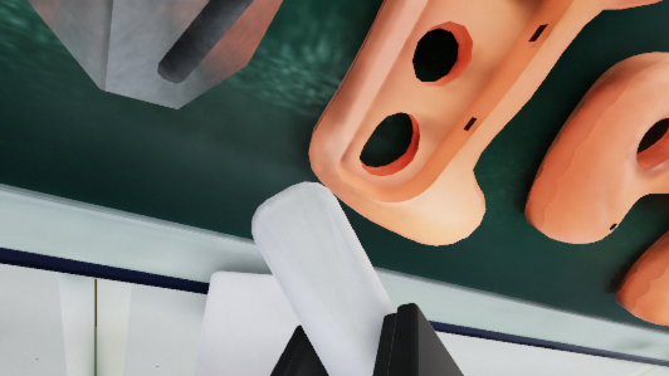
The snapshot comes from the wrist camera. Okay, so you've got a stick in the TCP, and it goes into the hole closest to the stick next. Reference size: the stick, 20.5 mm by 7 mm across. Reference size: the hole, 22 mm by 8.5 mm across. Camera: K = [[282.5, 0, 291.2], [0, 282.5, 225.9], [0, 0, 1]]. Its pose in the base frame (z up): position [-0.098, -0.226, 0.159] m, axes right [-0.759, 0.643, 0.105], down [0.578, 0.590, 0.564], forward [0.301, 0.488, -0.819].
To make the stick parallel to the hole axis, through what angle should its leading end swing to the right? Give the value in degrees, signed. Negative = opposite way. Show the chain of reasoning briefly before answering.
Leading end at (279,192)
30 mm back along its center line: (342,309)
If it were straight, that would be at (361,296)
The difference has a component of 22.1 px to the left
At about 4.36 px/mm, that's 22.1 / 4.36 = 5.1 mm
Its rear end leans asin(5.1 / 30) = 10° that way, so its leading end points to the right
So: -10

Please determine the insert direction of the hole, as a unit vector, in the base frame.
[0.00, -0.90, -0.45]

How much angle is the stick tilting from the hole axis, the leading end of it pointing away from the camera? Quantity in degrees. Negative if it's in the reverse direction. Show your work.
If it were straight, the stick would be seen about 87° from end-on
It's seen about 86° from end-on
Its rear end leans 87 - 86 = 1° nearer to the camera, so its leading end points further from the camera
So: 1

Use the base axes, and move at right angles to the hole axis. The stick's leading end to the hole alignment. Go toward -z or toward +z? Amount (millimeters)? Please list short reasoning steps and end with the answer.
Move to the right ≈ 8.2 mm, along [-0.98, 0.09, -0.18]
Move further from the camera ≈ -13.1 mm, along [0.20, 0.44, -0.88]
z: 8.2 × -0.18 + -13.1 × -0.88 = 10.1 mm
So: 10.1 mm +z

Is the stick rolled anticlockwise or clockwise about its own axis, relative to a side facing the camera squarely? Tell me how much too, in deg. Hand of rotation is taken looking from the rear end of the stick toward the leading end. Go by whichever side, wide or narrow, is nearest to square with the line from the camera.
14 deg anticlockwise

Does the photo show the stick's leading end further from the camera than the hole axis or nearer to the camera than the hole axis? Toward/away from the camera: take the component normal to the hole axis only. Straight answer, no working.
Further

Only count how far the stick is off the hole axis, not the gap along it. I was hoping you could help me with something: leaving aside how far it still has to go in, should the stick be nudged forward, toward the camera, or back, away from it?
forward

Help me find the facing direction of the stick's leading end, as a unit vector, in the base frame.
[-0.16, -0.85, -0.50]

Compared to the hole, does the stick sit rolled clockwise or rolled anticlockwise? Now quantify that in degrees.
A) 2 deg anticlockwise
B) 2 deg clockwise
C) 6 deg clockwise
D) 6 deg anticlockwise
B

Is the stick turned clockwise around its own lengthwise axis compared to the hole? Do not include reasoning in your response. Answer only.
Yes

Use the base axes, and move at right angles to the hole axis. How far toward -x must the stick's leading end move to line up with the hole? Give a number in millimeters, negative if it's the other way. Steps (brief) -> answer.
Move to the right ≈ 8.2 mm, along [-0.98, 0.09, -0.18]
Move further from the camera ≈ -13.1 mm, along [0.20, 0.44, -0.88]
x: 8.2 × -0.98 + -13.1 × 0.2 = -10.7 mm
So: 10.7

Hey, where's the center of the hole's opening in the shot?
(207,31)

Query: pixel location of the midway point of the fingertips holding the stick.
(372,352)

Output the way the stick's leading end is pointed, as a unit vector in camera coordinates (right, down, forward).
[-0.48, -0.88, -0.06]

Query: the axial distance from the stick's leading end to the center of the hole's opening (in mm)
27.5

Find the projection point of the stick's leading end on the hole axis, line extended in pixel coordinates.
(310,163)

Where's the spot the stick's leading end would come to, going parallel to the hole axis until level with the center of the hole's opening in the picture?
(199,91)
